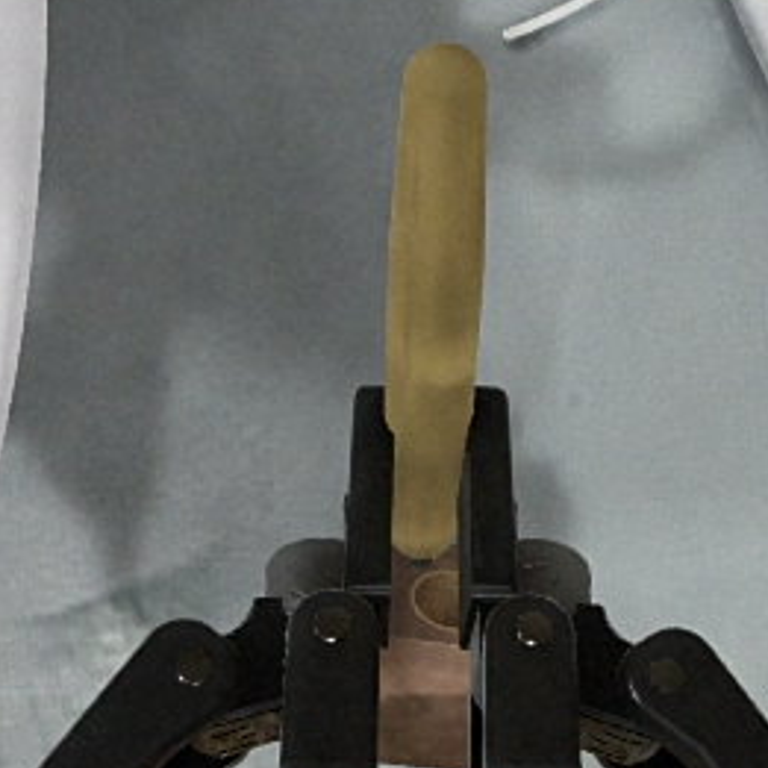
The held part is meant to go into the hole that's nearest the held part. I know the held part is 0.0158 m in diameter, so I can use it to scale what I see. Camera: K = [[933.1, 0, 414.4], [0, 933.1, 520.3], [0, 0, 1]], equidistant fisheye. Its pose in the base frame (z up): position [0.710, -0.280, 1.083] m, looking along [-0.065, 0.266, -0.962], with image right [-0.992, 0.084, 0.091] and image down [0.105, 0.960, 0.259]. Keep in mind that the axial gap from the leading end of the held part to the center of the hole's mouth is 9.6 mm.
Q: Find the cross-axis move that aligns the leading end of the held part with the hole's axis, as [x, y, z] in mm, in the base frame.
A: [-8.6, 2.1, 0.3]

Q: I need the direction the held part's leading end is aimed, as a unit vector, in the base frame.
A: [0.00, 0.64, -0.77]

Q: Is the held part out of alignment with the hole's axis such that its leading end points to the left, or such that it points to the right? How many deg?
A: Right, 3°

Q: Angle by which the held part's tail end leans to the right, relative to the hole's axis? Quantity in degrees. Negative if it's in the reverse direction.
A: -3

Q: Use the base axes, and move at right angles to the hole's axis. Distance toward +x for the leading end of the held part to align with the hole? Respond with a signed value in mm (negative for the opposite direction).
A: -8.6

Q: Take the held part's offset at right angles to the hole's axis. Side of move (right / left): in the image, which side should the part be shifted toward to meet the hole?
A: Right

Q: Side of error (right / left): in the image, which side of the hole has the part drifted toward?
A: Left

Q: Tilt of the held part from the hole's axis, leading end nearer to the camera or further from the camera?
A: Further

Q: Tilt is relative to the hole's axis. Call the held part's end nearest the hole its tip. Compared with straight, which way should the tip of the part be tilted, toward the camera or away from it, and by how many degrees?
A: Toward the camera, 25°

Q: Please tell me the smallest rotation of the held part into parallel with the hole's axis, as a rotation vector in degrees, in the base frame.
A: [22, -9, -7]

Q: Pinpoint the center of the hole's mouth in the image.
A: (451, 600)

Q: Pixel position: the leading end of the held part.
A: (420, 565)

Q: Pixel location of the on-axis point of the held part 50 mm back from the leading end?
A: (425, 454)

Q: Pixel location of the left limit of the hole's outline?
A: (414, 590)

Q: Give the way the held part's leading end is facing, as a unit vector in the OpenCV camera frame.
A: [-0.01, 0.42, 0.91]

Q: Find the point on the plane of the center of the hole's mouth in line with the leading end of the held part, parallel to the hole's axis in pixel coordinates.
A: (413, 595)
